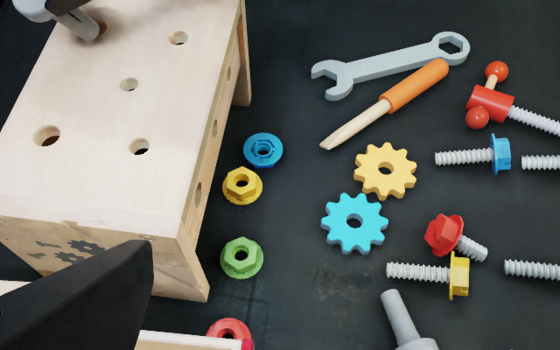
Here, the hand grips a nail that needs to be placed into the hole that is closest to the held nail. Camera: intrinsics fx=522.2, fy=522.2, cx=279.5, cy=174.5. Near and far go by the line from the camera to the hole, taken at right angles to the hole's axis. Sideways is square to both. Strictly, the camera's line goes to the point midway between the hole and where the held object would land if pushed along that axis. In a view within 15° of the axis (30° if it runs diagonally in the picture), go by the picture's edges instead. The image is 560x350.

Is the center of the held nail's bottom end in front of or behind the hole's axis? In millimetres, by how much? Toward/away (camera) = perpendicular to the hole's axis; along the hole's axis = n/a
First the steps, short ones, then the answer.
Lower end at [90, 31], hole at [95, 28]
Gap along the axis ≈ 11.1 mm
Pushed straight in, it lands at [95, 43]
Its miss has a component of 14.5 px toward the viewer
Scale that way ≈ 0.99 px/mm
Offset = 14.5 / 0.99 = 14.6 mm
Answer: 14.6 mm in front

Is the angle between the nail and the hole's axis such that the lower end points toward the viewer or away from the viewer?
away

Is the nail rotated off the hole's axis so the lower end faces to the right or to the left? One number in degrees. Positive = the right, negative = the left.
+21
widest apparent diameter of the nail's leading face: 21 px
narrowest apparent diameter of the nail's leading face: 17 px
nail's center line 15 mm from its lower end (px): [76, 21]
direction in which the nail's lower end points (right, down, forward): [0.25, 0.20, 0.95]
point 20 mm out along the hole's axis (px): [86, 6]
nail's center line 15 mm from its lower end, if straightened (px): [83, 14]
